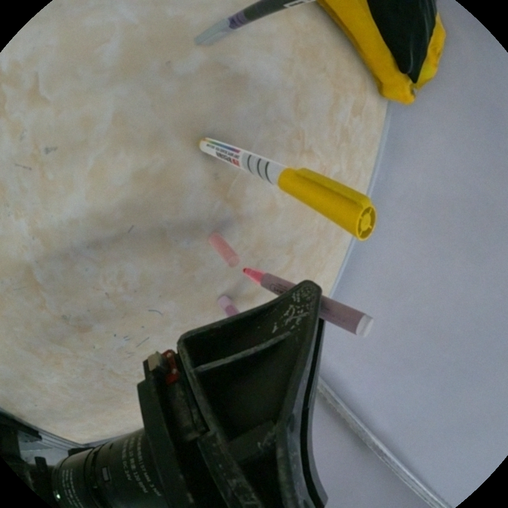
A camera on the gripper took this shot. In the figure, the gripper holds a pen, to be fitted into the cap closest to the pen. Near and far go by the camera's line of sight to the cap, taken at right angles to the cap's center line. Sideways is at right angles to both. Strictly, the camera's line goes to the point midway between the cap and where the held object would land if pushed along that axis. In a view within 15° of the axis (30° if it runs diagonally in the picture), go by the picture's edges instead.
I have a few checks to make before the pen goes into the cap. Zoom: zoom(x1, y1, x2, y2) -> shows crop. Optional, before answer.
zoom(190, 230, 290, 330)
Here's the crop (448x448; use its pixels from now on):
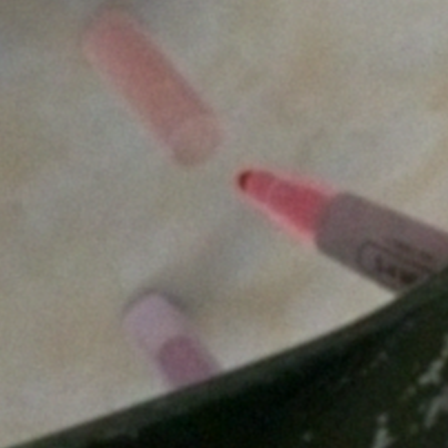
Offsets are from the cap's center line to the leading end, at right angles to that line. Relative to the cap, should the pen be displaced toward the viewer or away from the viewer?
Away from the viewer
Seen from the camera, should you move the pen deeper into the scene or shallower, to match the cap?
Deeper
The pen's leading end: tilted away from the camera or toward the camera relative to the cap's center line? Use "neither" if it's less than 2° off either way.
Away
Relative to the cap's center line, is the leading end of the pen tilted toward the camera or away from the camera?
Away
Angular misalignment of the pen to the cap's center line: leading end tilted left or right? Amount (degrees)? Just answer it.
Left, 15°
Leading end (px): x=238, y=176
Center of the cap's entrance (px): x=198, y=142
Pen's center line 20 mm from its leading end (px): x=313, y=212
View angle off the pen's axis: 42°
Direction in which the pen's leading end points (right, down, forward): [-0.63, -0.24, 0.74]
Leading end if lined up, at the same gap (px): x=240, y=192
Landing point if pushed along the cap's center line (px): x=195, y=125
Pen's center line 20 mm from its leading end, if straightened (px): x=301, y=247
